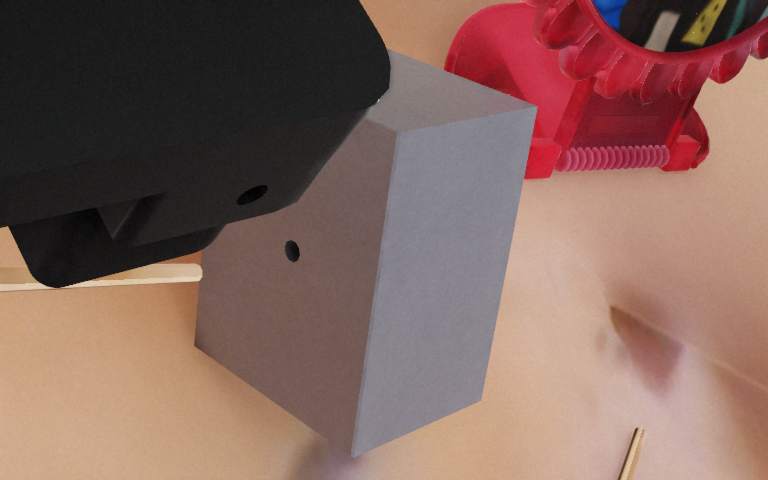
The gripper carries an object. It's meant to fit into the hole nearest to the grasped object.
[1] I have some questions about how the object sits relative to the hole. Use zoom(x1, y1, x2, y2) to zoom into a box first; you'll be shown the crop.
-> zoom(40, 130, 380, 470)
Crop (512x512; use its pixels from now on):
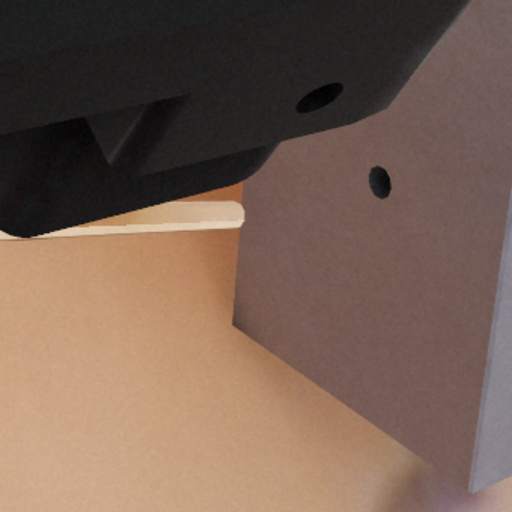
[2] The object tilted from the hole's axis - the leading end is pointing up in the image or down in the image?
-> Down
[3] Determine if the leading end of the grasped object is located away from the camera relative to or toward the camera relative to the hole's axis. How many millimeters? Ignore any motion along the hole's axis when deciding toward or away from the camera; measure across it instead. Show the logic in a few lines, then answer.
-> Leading end at (233, 215), hole at (379, 182)
Gap along the axis ≈ 24.9 mm
Pushed straight in, it lands at (367, 179)
Its miss has a component of 11.4 px away from the camera
Scale that way ≈ 4.15 px/mm
Offset = 11.4 / 4.15 = 2.7 mm
Answer: Away, 2.7 mm
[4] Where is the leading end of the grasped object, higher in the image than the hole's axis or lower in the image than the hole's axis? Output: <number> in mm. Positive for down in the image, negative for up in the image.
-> -0.9
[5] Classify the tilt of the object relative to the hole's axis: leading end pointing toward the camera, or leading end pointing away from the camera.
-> Away
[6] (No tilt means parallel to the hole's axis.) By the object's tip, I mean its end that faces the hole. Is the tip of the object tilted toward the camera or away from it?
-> away
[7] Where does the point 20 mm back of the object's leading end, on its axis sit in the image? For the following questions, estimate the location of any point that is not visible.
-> (140, 218)
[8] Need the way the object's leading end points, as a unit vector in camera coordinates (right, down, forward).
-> [0.47, 0.00, 0.88]
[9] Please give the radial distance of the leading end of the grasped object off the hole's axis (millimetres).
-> 2.9 mm
